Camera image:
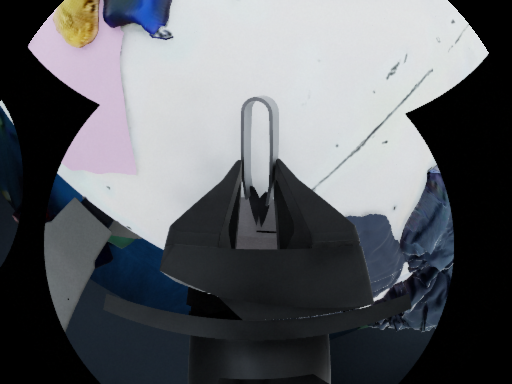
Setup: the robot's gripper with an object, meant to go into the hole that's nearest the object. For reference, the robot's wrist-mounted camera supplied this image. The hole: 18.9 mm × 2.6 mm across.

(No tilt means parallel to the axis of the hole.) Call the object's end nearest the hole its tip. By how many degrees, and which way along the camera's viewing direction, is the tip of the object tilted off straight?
3.3° away from the camera
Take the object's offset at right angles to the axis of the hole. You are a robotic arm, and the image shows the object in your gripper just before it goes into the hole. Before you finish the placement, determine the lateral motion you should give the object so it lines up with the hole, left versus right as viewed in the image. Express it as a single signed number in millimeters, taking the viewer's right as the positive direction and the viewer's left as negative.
+7.3 mm
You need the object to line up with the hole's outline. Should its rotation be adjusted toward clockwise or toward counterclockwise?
It should be adjusted toward counterclockwise.
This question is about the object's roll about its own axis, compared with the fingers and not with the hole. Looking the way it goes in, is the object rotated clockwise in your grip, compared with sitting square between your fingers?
Yes
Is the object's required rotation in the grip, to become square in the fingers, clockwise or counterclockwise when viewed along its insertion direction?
Counterclockwise
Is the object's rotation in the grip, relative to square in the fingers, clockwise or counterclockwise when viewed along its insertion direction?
Clockwise
